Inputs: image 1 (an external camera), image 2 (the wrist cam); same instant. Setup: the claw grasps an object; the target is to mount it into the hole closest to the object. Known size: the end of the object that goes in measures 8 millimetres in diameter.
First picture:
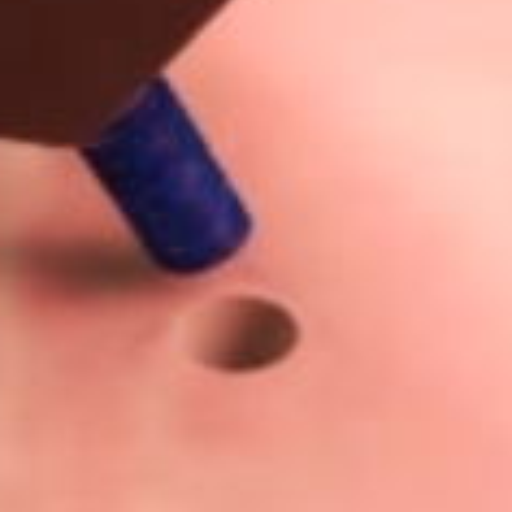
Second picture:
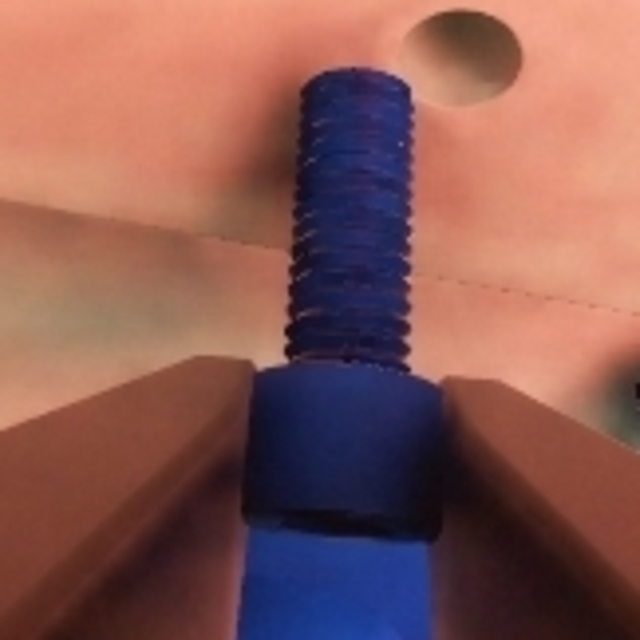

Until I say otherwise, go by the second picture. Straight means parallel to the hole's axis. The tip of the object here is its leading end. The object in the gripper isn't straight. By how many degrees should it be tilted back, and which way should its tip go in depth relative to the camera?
24.7°, tip away from the camera

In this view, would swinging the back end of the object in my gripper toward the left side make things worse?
Yes

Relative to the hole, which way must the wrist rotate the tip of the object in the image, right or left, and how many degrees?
Left, 3.9 degrees

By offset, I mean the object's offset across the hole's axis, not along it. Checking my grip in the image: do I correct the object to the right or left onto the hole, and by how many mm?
Right, 7.4 mm

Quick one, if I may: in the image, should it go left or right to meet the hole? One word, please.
right
